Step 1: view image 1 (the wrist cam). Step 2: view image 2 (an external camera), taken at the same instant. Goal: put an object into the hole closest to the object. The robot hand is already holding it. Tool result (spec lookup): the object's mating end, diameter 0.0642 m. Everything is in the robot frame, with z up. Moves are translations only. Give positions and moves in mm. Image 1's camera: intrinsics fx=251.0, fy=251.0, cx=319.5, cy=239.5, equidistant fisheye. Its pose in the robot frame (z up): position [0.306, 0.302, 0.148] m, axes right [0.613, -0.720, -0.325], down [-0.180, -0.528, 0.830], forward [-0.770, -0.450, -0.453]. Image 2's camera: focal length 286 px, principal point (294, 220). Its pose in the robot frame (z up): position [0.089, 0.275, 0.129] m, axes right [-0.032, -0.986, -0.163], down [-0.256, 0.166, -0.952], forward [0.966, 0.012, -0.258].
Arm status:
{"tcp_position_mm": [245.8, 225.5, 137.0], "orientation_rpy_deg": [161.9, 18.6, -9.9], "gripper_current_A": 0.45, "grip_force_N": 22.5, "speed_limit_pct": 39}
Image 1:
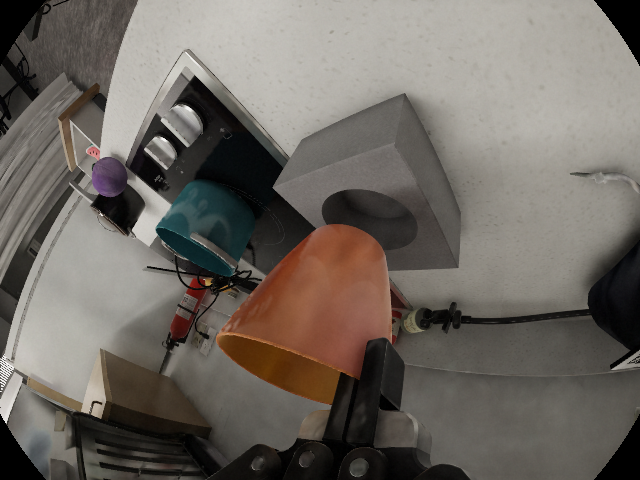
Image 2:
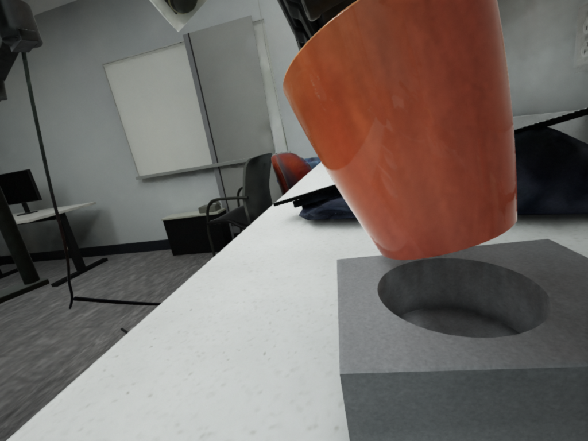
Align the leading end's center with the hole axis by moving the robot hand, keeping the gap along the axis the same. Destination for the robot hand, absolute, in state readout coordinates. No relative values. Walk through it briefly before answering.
Now at [245.8, 225.5, 137.0]
Move by [4.8, -6.6, 0.0]
x: 245.8 + 4.8 = 250.6
y: 225.5 - 6.6 = 218.9
z: 137.0 + 0.0 = 137.0
Answer: [250.6, 218.9, 137.0]

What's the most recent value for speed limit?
39%

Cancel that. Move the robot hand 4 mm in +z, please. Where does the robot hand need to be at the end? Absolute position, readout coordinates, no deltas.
[245.8, 225.5, 141.0]
